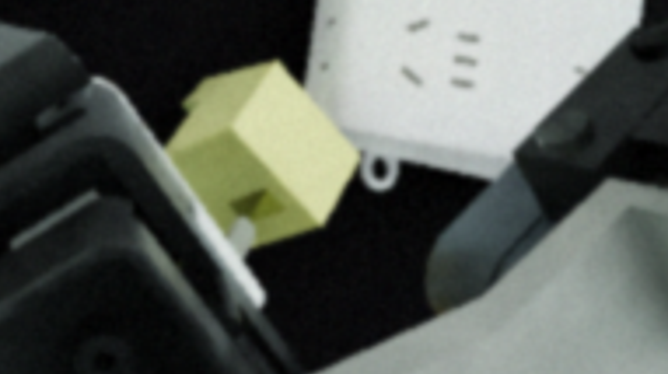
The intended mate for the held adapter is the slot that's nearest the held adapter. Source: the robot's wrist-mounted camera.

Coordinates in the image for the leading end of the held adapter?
(227, 226)
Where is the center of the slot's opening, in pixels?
(256, 206)
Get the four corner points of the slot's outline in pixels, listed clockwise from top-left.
(226, 203), (266, 187), (286, 209), (246, 223)
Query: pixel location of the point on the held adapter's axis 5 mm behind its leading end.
(218, 241)
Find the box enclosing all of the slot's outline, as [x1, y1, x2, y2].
[226, 187, 286, 223]
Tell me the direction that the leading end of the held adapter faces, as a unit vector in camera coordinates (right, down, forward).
[0.41, -0.61, 0.68]
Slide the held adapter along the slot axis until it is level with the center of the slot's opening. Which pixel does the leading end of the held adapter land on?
(244, 199)
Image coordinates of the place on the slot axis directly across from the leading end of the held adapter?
(238, 233)
